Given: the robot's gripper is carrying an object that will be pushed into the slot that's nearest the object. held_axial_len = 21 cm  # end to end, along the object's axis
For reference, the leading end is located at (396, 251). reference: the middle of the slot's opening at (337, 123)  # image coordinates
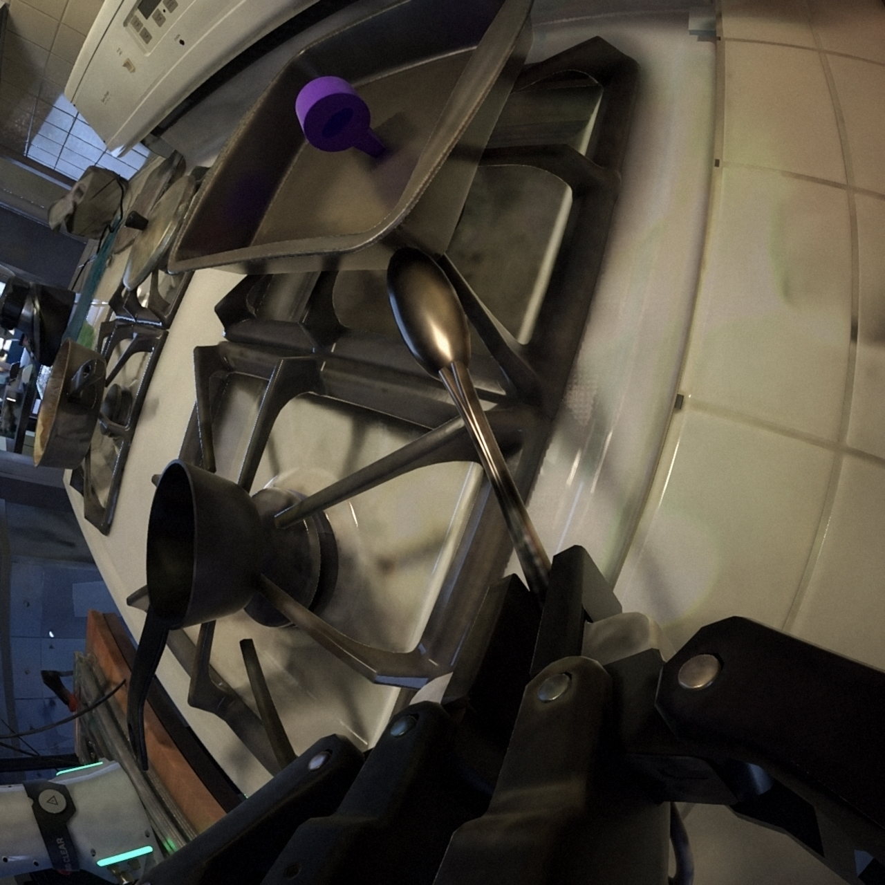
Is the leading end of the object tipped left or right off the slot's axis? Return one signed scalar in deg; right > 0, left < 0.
0
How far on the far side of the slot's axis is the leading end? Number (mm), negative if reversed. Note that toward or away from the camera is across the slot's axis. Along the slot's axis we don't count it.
0.2
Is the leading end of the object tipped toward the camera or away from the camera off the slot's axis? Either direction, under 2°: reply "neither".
neither
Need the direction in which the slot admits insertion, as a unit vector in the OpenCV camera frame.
[-0.35, -0.84, 0.41]
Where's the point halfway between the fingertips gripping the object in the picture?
(556, 595)
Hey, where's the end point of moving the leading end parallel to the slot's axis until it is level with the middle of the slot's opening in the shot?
(332, 126)
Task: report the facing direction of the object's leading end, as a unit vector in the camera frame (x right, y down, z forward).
[-0.35, -0.84, 0.42]
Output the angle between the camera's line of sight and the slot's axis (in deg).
23°
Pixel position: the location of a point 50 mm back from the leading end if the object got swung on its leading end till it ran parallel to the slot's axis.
(449, 356)
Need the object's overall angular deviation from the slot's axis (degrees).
0°
